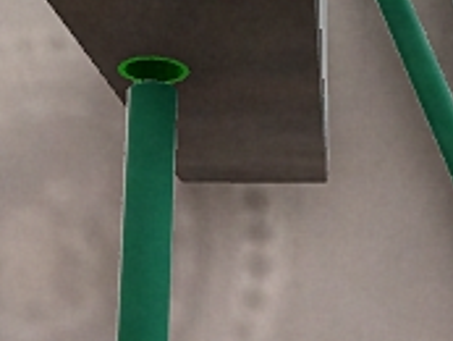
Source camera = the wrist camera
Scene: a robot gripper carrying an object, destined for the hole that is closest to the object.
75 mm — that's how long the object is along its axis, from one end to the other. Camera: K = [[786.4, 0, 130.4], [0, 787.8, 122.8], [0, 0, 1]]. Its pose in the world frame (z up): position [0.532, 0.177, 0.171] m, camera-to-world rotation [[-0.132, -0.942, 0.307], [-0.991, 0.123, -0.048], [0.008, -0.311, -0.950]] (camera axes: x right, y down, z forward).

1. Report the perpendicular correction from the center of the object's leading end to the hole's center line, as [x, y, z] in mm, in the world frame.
[0.0, 0.0, -0.4]
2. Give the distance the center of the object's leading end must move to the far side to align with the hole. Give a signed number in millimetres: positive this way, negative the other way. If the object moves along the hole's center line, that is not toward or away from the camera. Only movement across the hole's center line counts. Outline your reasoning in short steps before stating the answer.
Leading end at [152, 86], hole at [153, 70]
Gap along the axis ≈ 1.9 mm
Pushed straight in, it lands at [153, 69]
Its miss has a component of 1.5 px to the near side
Scale that way ≈ 3.66 px/mm
Offset = 1.5 / 3.66 = 0.4 mm
Final answer: 0.4
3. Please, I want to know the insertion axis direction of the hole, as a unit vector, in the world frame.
[0.98, -0.20, 0.00]
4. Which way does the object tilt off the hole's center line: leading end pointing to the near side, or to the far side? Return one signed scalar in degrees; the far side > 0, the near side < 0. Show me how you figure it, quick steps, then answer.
If it were straight, the object would be seen about 69° from end-on
It's seen about 74° from end-on
Its rear end leans 74 - 69 = 5° to the far side, so its leading end points to the near side
Final answer: -5
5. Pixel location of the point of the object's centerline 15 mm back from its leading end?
[147, 234]
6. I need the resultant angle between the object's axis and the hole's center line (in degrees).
5
